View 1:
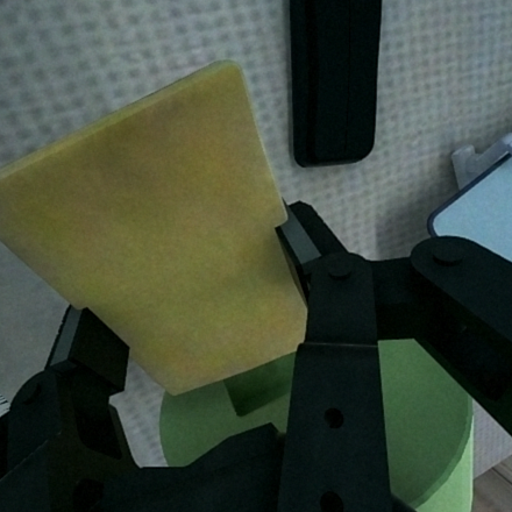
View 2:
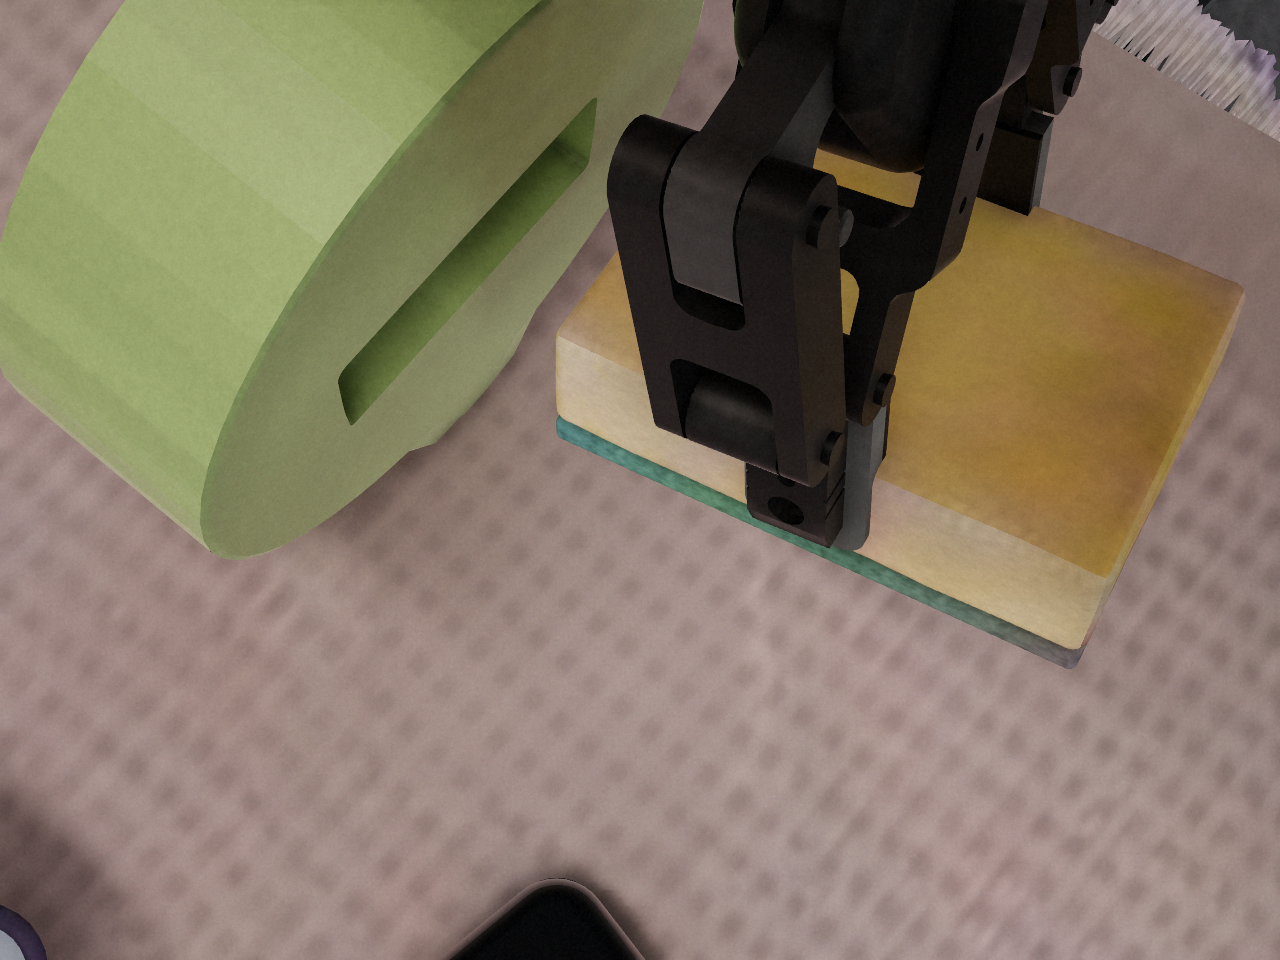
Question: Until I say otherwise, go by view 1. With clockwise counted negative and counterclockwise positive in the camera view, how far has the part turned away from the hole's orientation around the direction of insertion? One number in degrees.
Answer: -14.7°
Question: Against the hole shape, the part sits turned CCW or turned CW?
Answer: CW
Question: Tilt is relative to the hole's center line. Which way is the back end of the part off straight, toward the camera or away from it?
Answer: Toward the camera, by 15.6°.
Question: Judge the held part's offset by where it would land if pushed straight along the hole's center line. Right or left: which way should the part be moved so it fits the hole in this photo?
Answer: right
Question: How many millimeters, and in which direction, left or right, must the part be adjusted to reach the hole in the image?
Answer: 20.3 mm, right
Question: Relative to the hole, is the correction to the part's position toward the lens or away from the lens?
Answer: Away from the lens
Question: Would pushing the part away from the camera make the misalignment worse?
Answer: No
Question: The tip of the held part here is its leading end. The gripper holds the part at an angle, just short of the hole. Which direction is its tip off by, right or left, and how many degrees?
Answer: Right, 6.8 degrees
